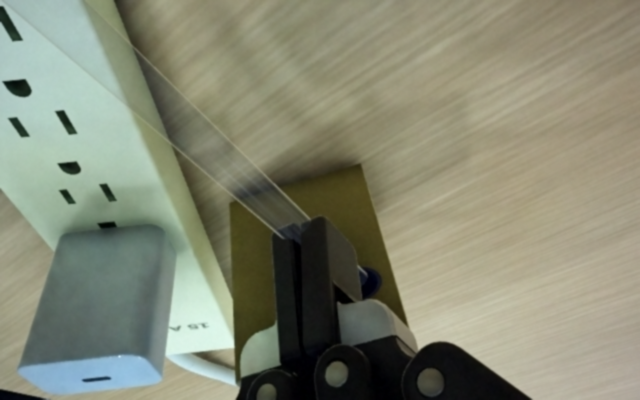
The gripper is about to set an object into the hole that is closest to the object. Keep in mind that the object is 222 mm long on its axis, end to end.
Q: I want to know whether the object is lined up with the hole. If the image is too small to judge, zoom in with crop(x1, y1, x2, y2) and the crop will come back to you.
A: crop(300, 250, 400, 350)
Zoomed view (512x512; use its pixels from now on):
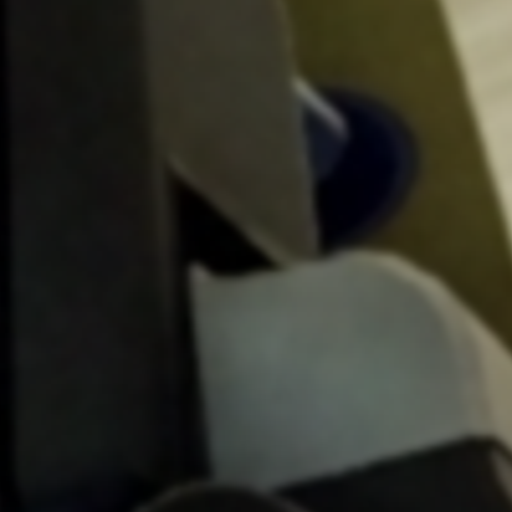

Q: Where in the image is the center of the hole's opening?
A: (286, 175)

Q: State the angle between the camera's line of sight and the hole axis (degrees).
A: 31°

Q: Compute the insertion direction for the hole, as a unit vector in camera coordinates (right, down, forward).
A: [0.26, 0.61, 0.75]

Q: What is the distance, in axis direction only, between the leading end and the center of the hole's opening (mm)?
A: 2.4 mm

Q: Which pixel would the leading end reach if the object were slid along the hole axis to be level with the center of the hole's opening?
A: (284, 176)

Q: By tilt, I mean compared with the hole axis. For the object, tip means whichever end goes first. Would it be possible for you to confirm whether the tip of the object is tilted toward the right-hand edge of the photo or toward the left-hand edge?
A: It is tilted toward the right-hand edge.

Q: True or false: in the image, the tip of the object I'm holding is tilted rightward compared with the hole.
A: True
